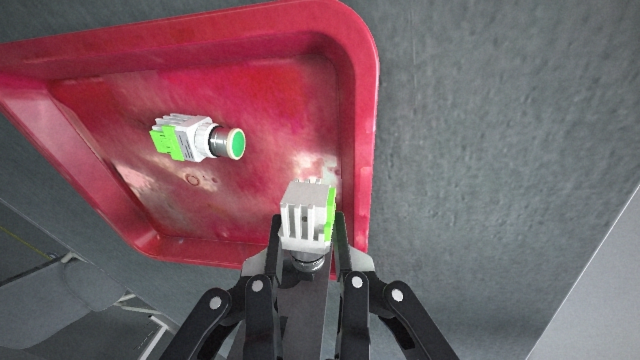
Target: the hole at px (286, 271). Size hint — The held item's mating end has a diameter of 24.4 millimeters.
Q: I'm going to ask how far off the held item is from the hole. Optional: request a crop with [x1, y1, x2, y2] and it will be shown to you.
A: [190, 150, 380, 340]
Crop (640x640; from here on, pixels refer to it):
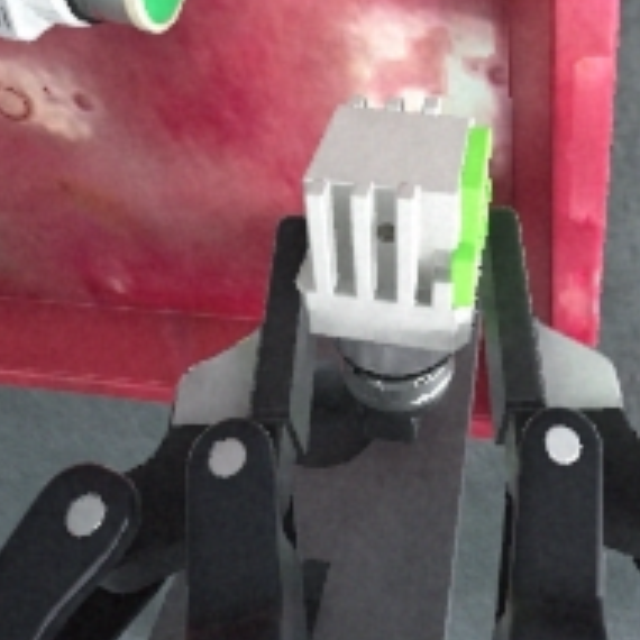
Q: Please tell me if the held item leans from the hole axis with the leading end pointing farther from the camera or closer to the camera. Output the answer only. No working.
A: closer
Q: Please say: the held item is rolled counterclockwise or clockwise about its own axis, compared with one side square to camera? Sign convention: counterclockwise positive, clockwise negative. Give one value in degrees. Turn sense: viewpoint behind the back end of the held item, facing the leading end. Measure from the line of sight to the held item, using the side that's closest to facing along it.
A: -11
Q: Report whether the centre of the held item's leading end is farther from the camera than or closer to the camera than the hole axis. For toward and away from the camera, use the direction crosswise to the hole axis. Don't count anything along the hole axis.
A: closer
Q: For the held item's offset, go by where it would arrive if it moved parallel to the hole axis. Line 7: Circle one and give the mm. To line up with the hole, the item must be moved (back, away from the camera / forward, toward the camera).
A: Back, away from the camera, 9 mm
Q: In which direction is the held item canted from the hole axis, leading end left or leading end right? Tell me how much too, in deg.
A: 0°
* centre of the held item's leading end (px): [398, 398]
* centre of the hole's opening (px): [325, 410]
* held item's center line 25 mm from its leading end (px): [397, 325]
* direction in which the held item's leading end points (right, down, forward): [-0.03, 0.84, 0.54]
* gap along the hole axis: 16 mm
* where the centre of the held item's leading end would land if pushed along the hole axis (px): [398, 436]
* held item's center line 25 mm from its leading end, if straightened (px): [398, 329]
